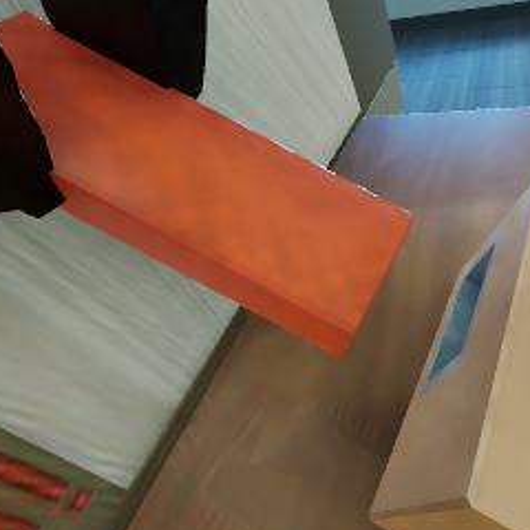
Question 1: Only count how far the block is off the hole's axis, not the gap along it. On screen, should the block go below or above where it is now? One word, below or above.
above
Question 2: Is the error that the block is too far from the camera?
No
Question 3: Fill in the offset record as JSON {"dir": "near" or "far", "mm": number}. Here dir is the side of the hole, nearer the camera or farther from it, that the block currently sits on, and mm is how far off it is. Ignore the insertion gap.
{"dir": "near", "mm": 7}
